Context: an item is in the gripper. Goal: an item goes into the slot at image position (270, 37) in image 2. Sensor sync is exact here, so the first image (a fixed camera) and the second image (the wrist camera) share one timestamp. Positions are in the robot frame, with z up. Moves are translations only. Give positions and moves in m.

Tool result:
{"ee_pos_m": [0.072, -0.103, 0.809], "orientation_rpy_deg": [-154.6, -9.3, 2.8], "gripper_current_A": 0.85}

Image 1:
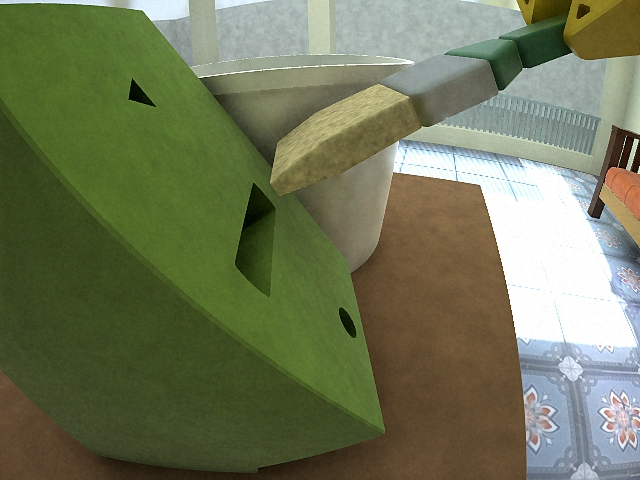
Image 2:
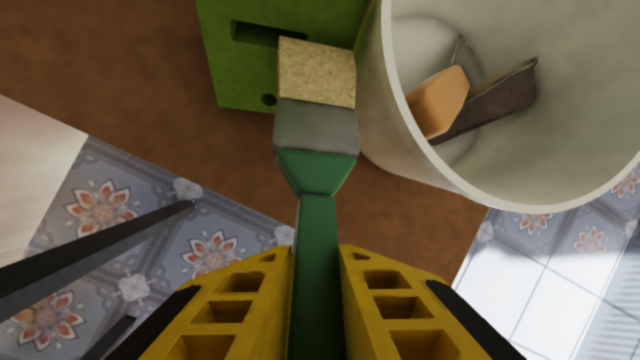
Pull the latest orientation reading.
[-154.6, -9.3, 2.8]
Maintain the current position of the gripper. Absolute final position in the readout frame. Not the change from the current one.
[0.072, -0.103, 0.809]
